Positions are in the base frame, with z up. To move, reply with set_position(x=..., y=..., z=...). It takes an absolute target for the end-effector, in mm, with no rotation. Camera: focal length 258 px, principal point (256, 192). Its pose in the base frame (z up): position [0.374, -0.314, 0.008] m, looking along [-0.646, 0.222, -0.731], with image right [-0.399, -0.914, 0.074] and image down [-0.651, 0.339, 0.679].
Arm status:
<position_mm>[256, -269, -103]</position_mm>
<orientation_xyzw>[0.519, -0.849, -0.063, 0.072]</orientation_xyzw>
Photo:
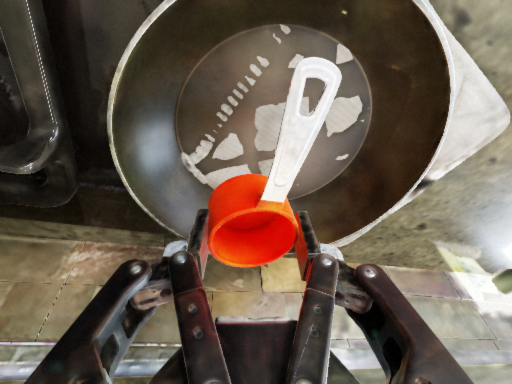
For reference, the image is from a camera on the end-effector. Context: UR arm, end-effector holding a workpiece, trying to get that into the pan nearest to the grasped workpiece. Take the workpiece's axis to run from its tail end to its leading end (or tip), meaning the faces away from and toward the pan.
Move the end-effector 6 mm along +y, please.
set_position(x=256, y=-263, z=-103)
